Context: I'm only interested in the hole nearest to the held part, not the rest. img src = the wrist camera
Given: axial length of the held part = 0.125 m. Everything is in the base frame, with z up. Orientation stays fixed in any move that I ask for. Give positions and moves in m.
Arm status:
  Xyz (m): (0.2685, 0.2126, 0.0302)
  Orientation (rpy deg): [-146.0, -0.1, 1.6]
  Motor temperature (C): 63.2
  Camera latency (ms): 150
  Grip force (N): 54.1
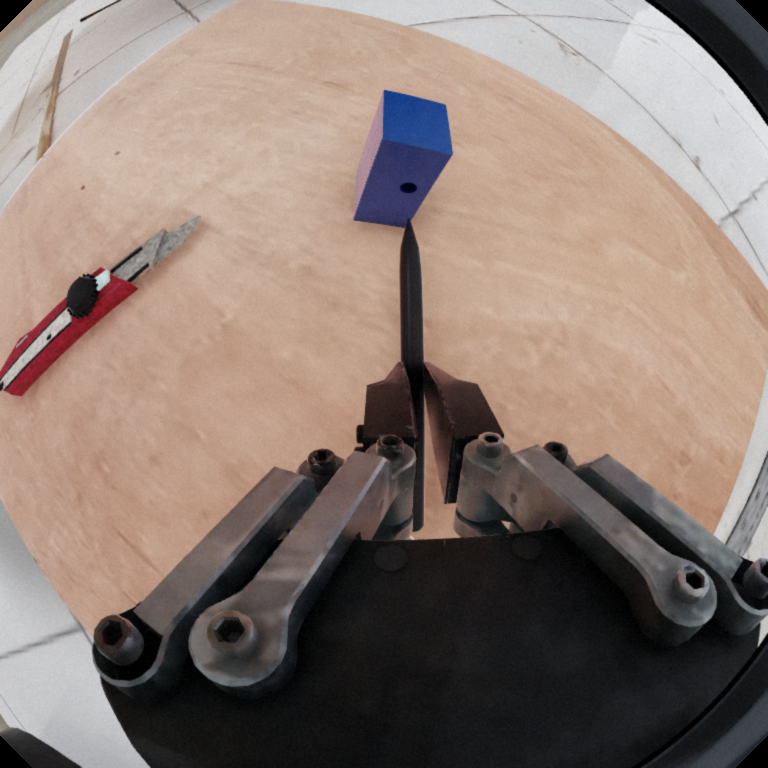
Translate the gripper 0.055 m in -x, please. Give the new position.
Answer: (0.2135, 0.2126, 0.0302)
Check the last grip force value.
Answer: 54.1 N
